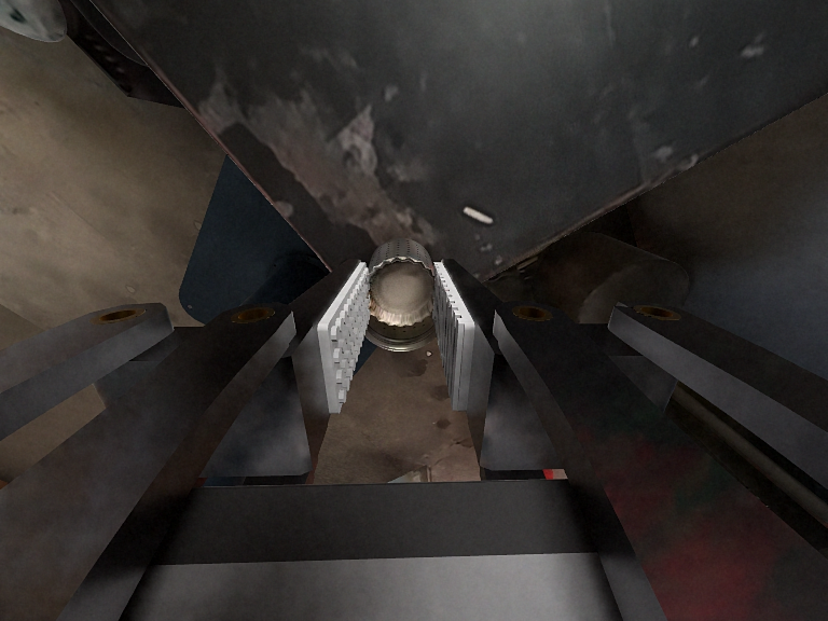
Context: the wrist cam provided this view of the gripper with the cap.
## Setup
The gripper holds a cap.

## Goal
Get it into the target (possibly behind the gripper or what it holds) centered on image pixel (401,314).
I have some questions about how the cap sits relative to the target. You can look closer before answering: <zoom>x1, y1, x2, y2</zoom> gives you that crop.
<zoom>280, 110, 560, 390</zoom>
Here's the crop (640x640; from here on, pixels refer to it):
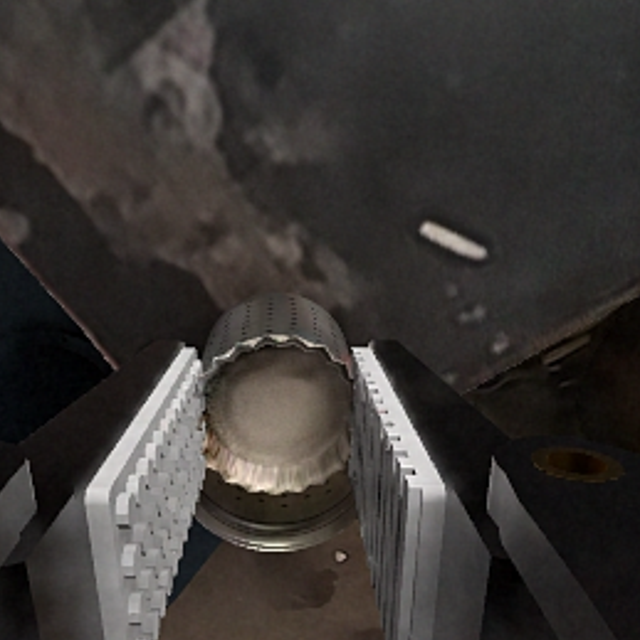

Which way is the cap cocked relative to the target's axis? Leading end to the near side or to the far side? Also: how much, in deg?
5 degrees to the near side

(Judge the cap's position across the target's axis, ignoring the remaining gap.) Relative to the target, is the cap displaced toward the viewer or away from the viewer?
Toward the viewer

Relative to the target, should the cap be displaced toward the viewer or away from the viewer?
Away from the viewer
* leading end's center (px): [277, 403]
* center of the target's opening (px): [277, 467]
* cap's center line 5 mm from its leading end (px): [277, 419]
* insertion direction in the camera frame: [-0.04, -0.49, 0.87]
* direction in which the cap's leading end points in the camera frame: [-0.03, -0.57, 0.82]
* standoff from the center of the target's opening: 1.3 mm
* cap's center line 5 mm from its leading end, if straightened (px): [277, 416]
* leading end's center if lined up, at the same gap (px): [277, 471]
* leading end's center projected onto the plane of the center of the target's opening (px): [277, 400]
